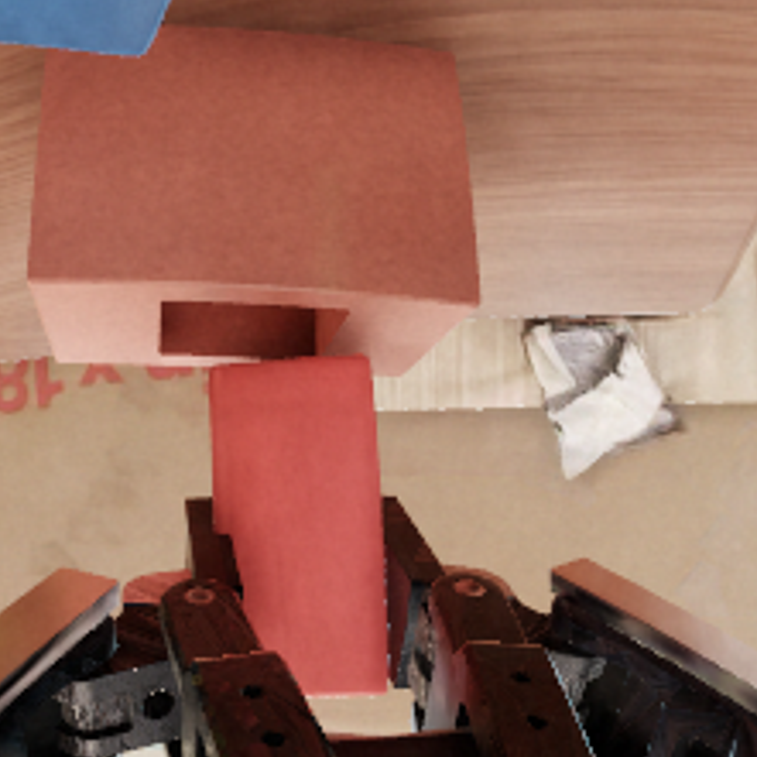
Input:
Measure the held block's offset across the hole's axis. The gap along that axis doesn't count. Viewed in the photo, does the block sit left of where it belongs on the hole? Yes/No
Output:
No
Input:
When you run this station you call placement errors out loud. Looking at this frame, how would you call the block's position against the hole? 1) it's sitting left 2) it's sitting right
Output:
2
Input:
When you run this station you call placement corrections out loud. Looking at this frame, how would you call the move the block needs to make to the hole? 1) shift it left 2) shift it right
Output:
1
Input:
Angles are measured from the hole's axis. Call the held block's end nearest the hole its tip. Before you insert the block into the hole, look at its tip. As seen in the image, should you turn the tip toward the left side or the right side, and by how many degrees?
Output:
The right side, 3 degrees
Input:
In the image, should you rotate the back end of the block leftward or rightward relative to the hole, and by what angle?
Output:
Leftward, 3°
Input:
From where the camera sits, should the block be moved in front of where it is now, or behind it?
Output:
in front
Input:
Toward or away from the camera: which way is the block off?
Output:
Away from the camera
